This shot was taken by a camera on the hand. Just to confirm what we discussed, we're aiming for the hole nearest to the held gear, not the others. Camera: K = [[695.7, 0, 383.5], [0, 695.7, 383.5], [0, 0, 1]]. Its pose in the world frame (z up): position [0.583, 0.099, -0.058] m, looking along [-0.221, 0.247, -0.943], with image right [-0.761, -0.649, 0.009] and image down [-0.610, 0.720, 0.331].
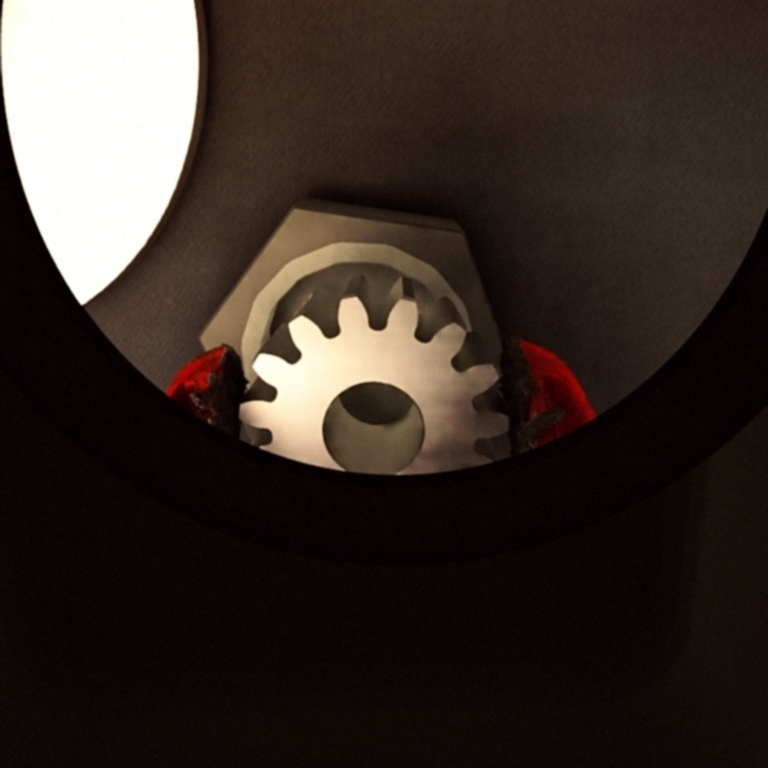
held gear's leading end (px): (377, 386)
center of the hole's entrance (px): (359, 359)
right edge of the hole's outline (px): (457, 364)
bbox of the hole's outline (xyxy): [260, 262, 456, 450]
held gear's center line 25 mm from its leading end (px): (373, 430)
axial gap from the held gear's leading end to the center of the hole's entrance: 22.5 mm
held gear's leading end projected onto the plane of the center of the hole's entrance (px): (377, 352)
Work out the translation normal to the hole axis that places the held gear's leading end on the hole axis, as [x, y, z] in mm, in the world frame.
[1.9, 4.0, 0.0]
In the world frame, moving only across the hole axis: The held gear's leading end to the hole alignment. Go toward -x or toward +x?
+x
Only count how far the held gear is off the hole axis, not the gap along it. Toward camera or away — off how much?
2.0 mm toward the camera.
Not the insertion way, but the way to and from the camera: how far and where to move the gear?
2.0 mm farther from the camera
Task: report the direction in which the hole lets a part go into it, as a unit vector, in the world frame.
[0.00, 0.00, -1.00]
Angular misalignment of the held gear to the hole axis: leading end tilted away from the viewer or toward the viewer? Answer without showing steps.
away
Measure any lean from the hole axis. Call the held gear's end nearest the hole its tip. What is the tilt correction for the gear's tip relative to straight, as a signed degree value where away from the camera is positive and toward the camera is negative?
-3.8°
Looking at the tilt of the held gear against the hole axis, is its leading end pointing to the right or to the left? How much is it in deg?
right, 1.6°
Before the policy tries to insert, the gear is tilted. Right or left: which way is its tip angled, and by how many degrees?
Right, 1.6 degrees
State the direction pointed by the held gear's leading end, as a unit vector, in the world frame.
[-0.06, 0.04, -1.00]
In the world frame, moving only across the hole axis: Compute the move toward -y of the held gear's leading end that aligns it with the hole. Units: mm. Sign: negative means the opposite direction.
-4.0
